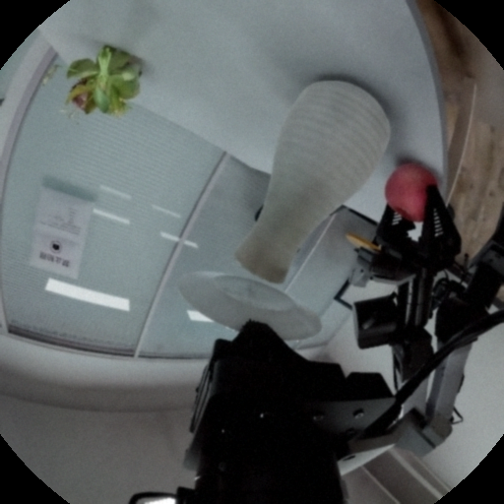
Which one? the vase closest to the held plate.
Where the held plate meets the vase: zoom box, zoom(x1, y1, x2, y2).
zoom(190, 220, 330, 360)
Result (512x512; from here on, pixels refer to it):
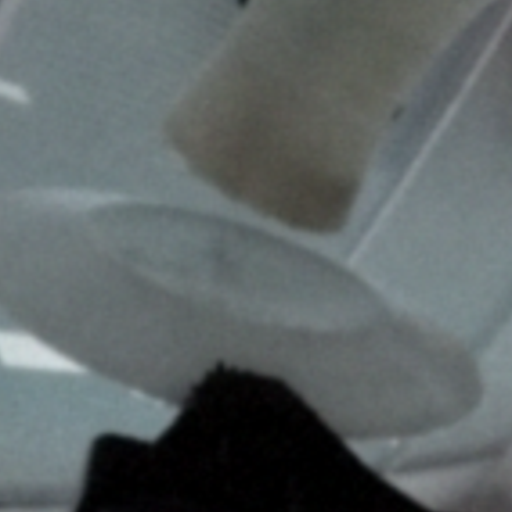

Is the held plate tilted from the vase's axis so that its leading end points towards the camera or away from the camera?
away

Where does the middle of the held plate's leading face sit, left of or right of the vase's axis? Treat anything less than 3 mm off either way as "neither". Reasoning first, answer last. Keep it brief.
Leading end at (236, 259), vase at (252, 173)
Gap along the axis ≈ 24.6 mm
Pushed straight on, it lands at (280, 189)
Its miss has a component of 32.6 px right
Scale that way ≈ 3.63 px/mm
Offset = 32.6 / 3.63 = 9.0 mm
Answer: right

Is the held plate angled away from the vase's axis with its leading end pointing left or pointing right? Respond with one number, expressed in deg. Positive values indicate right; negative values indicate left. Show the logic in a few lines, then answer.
Leading end at (236, 259)
10 mm back along its center line: (226, 290)
If it were straight, that would be at (219, 286)
The difference has a component of 7.7 px right
At about 3.46 px/mm, that's 7.7 / 3.46 = 2.2 mm
Its back end leans asin(2.2 / 10) = 13° that way, so its leading end points left
Answer: -13
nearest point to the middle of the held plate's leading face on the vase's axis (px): (208, 244)
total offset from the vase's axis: 9.0 mm
